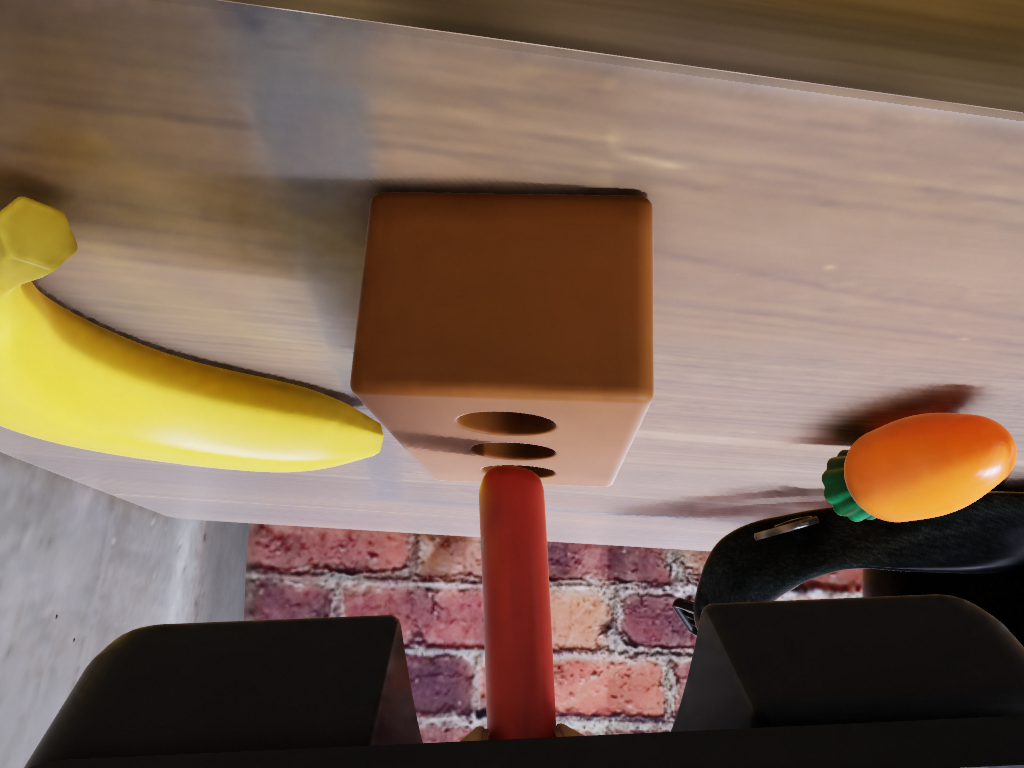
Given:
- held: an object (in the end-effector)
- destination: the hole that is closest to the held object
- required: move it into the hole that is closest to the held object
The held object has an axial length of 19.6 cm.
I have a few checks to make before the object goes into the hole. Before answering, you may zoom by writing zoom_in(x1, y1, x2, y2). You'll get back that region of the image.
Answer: zoom_in(360, 388, 740, 768)
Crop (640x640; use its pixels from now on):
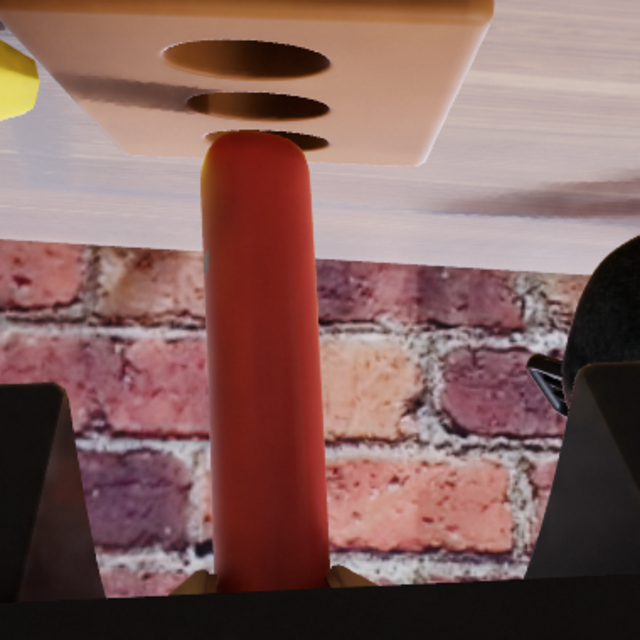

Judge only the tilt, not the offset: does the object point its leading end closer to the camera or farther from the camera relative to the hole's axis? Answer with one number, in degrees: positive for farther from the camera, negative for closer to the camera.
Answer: 16

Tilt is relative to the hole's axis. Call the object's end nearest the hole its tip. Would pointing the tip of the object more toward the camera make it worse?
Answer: No

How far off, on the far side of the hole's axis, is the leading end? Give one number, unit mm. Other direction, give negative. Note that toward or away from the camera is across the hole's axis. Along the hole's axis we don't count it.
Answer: 0
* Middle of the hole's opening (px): (257, 106)
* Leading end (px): (253, 140)
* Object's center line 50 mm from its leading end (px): (238, 521)
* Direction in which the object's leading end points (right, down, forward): [0.03, -0.84, 0.54]
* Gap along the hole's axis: 5 mm
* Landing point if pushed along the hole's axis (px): (254, 106)
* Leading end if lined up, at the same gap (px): (256, 140)
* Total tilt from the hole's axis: 16 degrees
